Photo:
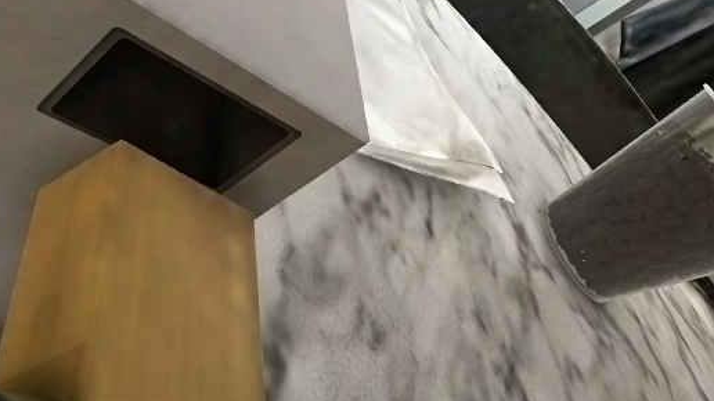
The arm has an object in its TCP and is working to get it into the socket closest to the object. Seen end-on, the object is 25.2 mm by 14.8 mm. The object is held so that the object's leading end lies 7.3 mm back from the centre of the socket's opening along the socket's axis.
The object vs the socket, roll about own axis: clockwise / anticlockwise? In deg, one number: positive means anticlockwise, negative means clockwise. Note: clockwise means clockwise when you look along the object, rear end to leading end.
-10

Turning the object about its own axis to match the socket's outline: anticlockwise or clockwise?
Anticlockwise

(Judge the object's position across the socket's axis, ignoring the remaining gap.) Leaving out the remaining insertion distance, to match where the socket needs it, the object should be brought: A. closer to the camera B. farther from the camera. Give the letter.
A

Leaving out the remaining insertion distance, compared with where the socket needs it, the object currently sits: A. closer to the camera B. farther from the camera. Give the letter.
B

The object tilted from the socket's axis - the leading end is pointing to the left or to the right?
Left

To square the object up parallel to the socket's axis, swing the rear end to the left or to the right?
Left
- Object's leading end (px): (154, 201)
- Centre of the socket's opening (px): (175, 122)
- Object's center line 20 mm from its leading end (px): (140, 366)
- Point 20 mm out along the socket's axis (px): (152, 262)
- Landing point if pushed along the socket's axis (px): (161, 156)
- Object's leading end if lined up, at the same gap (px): (167, 166)
